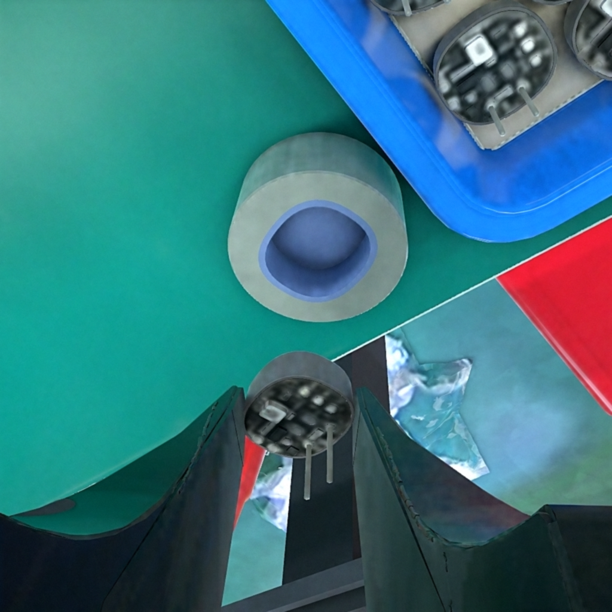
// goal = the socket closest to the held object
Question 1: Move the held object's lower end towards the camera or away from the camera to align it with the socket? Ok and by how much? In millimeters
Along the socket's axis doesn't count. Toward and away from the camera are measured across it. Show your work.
Leading end at (299, 389), socket at (317, 254)
Gap along the axis ≈ 33.1 mm
Pushed straight in, it lands at (306, 307)
Its miss has a component of 54.3 px away from the camera
Scale that way ≈ 2.83 px/mm
Offset = 54.3 / 2.83 = 19.2 mm
=> towards, 19.2 mm

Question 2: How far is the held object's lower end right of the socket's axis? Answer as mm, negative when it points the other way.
-1.8

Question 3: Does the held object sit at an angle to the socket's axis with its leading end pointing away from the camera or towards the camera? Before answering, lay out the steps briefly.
Leading end at (299, 389)
20 mm back along its center line: (295, 450)
If it were straight, that would be at (293, 453)
The difference has a component of 2.7 px towards the camera
At about 2.8 px/mm, that's 2.7 / 2.8 = 1.0 mm
Its back end leans asin(1.0 / 20) = 3° that way, so its leading end points away from the camera
=> away

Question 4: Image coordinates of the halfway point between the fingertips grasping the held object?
(297, 381)

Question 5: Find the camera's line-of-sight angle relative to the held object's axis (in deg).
44°

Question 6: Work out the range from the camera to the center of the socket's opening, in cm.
17.1 cm

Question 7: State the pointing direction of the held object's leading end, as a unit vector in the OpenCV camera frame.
[0.04, -0.58, 0.81]

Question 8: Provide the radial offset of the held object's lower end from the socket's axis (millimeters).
19.2 mm
